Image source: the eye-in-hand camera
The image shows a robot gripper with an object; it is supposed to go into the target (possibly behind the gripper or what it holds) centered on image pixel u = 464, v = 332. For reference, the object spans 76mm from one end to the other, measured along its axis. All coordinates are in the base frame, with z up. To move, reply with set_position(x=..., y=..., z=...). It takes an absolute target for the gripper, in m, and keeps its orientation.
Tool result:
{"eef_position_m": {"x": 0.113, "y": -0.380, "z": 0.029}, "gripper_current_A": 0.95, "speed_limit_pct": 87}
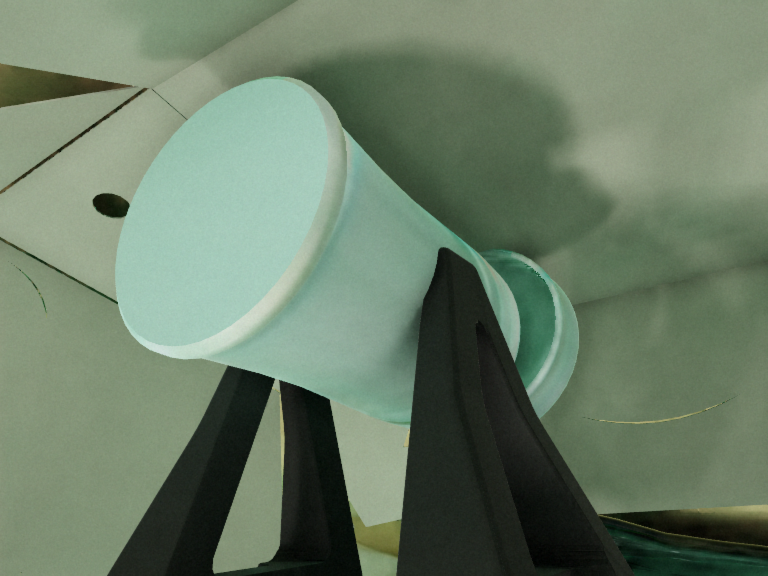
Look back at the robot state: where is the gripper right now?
{"x": 0.113, "y": -0.380, "z": 0.029}
